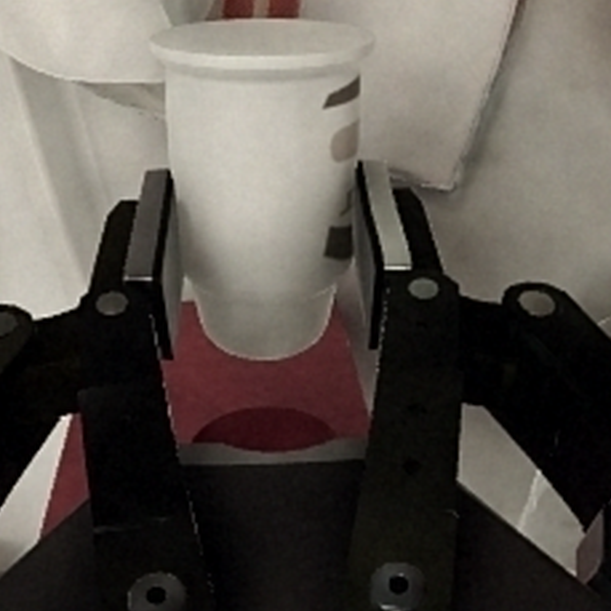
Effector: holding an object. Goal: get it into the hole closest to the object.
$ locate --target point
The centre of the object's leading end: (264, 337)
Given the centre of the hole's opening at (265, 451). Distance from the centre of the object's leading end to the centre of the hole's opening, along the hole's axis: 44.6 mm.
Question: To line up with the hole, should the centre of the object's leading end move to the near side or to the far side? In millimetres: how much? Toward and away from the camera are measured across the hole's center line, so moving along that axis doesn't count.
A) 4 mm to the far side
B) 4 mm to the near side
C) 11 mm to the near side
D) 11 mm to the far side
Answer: D
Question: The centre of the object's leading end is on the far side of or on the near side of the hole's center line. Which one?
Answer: Near side
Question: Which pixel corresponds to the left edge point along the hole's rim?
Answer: (187, 453)
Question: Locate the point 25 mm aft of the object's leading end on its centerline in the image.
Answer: (264, 241)
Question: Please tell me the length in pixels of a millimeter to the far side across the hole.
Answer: 2.3
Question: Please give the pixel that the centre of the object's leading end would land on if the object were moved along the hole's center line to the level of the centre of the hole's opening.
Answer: (269, 476)
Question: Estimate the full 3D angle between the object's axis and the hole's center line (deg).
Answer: 1.5
